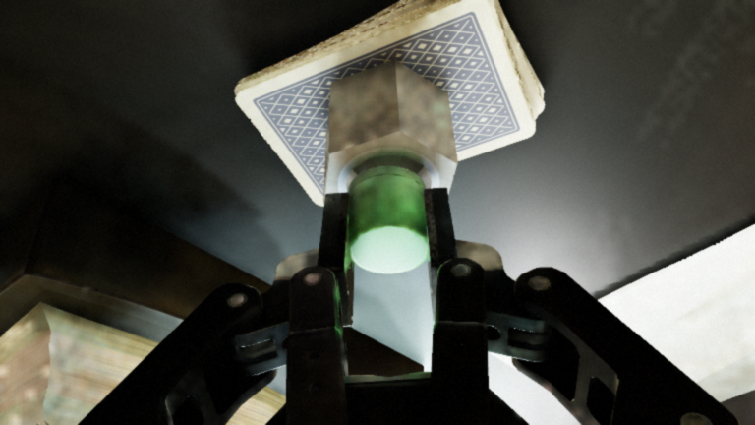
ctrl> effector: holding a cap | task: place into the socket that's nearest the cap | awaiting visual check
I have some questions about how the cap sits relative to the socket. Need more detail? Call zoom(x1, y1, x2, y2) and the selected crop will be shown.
zoom(310, 120, 470, 280)
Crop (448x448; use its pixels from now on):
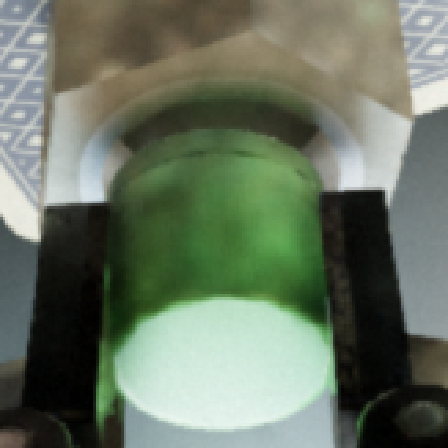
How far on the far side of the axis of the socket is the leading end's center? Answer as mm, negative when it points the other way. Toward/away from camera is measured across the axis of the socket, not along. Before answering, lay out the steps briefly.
Leading end at (215, 205), socket at (221, 181)
Gap along the axis ≈ 1.3 mm
Pushed straight in, it lands at (215, 196)
Its miss has a component of 15.2 px away from the camera
Scale that way ≈ 6.22 px/mm
Offset = 15.2 / 6.22 = 2.4 mm
So: 2.4
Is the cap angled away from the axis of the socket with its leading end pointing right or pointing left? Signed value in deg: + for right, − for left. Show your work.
Leading end at (215, 205)
20 mm back along its center line: (221, 346)
If it were straight, that would be at (221, 342)
The difference has a component of 0.4 px left
At about 9.48 px/mm, that's 0.4 / 9.48 = 0.0 mm
Its tail end leans asin(0.0 / 20) = 0° that way
So: 0
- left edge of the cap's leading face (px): (104, 210)
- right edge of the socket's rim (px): (340, 175)
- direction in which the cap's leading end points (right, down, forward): [-0.02, -0.76, 0.65]
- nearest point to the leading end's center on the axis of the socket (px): (221, 189)
